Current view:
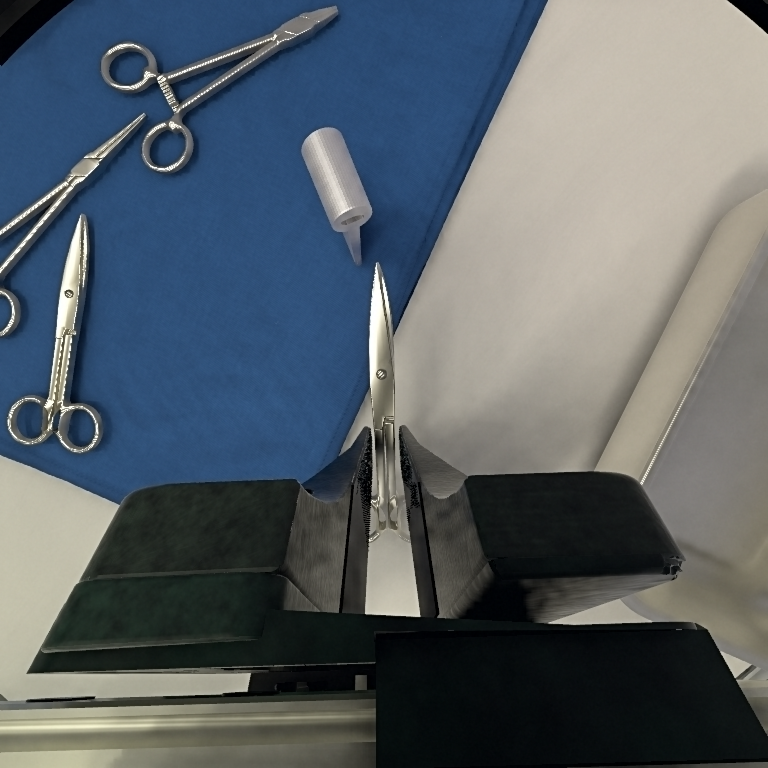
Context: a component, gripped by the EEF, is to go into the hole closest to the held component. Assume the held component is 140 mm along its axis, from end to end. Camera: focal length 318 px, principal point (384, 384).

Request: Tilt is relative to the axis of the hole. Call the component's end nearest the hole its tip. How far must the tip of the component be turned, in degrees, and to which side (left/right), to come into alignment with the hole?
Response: 21 degrees, left

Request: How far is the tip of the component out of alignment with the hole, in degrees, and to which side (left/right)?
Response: 21 degrees, right

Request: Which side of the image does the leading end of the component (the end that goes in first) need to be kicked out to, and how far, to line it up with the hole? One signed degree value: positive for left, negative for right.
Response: 21°

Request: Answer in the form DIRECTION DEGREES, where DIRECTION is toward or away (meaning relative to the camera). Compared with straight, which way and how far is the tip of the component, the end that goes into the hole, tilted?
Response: toward 11

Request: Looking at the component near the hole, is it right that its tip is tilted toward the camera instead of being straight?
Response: Yes

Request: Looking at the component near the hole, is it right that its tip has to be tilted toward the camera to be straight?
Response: No

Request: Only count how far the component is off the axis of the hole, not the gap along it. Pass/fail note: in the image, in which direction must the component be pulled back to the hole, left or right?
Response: Left

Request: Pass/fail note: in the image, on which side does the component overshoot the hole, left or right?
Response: Right

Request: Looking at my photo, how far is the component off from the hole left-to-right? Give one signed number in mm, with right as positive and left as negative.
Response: +2.9 mm
